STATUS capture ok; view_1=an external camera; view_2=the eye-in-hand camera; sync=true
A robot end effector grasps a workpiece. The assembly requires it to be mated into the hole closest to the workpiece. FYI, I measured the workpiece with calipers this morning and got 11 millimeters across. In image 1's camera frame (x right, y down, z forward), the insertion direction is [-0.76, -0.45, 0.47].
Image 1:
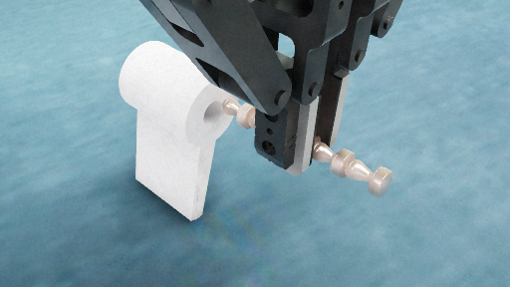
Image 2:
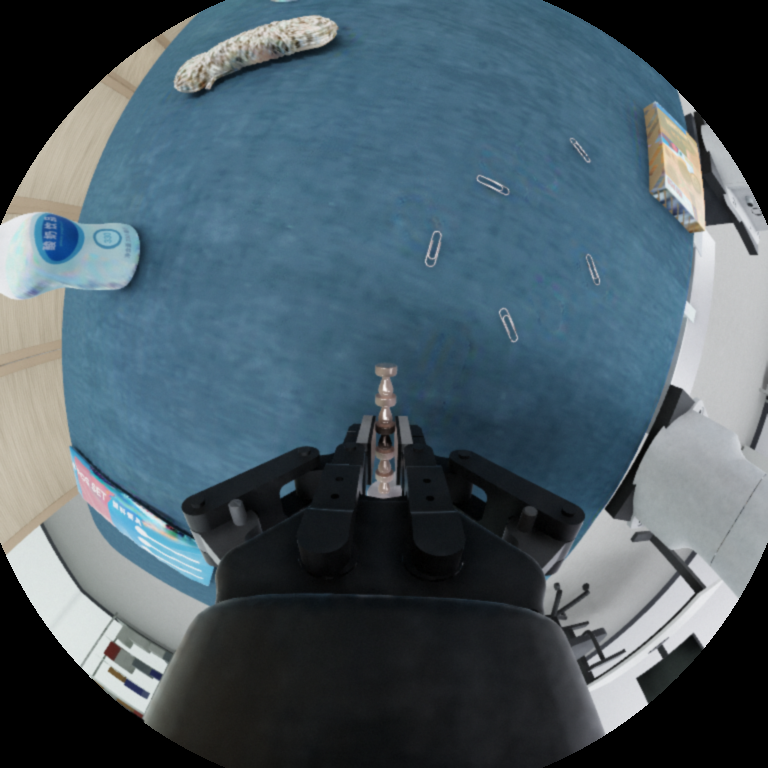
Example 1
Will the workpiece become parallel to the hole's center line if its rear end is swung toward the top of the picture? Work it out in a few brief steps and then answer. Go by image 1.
Leading end at x=225, y=104
50 mm back along its center line: x=317, y=150
If it were straight, that would be at x=317, y=156
The difference has a component of 4.9 px toward the top of the picture
At about 2.53 px/mm, that's 4.9 / 2.53 = 1.9 mm
Its rear end leans asin(1.9 / 50) = 2° that way, so its leading end points toward the bottom of the picture
Answer: no
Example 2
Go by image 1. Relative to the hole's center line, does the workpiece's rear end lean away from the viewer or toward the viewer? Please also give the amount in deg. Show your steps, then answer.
If it were straight, the workpiece would be seen about 57° from end-on
It's seen about 54° from end-on
Its rear end leans 57 - 54 = 3° toward the viewer, so its leading end points away from the viewer
Answer: 3° toward
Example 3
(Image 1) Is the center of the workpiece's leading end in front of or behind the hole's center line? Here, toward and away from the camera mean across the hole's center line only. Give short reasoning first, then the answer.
Image 1: leading end at x=225, y=104, hole at x=213, y=112
Image 2: leading end at x=384, y=491, hole at x=394, y=492
Let g be the gap along the axis, d the offset away from image 1's camera, and s the offset downward in image 1
s ≈ -6.0 mm
In image 1 it looks 2.7 mm out along the axis: 0.83 g + 0.56 d + 0.01 s = 2.7
In image 2 it looks -6.5 mm across the axis (right is positive): -0.7 d + 0.71 s = -6.5
Solving: g = 1.2 mm, d = 3.2 mm
Answer: behind
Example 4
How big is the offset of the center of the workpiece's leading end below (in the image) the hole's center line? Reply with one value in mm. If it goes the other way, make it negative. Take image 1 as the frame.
-6.0
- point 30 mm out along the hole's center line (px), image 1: x=265, y=143
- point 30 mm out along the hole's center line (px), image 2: x=396, y=450
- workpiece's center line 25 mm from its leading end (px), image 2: x=384, y=458
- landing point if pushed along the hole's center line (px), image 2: x=384, y=493
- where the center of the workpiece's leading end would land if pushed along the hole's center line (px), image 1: x=223, y=103
